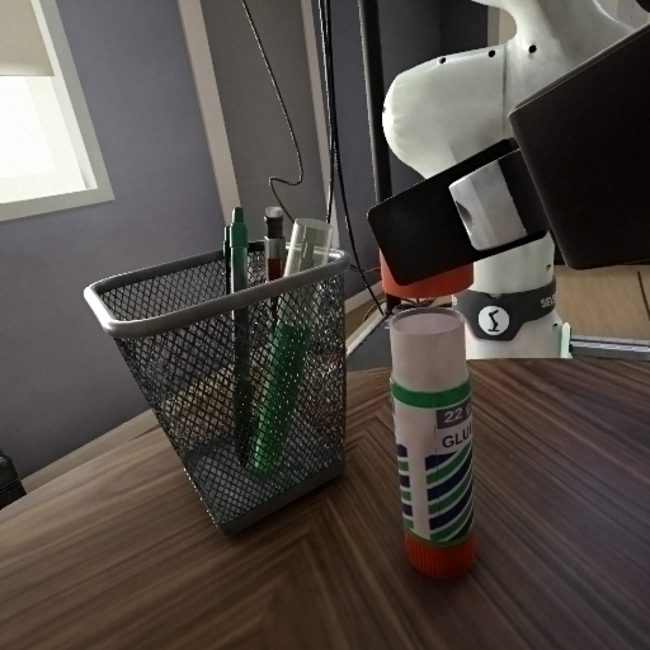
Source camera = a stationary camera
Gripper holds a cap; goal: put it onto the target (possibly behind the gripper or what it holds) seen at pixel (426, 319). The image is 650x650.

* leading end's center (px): (427, 284)
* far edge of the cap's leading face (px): (426, 272)
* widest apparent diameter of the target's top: 76 px
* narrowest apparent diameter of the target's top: 27 px
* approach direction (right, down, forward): [0.14, 0.92, 0.36]
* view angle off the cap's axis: 73 degrees
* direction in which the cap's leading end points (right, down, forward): [0.14, 0.92, 0.36]
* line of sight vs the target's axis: 68 degrees
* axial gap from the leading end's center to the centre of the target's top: 13 mm
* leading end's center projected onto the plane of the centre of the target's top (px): (429, 324)
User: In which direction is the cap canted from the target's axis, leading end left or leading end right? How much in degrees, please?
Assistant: 0 degrees
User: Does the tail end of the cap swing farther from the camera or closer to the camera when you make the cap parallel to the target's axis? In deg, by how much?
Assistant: 0 degrees
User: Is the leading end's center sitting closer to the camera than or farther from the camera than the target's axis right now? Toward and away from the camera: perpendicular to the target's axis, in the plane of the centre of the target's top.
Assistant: closer
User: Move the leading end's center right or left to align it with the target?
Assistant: left
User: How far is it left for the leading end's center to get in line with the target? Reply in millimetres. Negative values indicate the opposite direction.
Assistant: 1
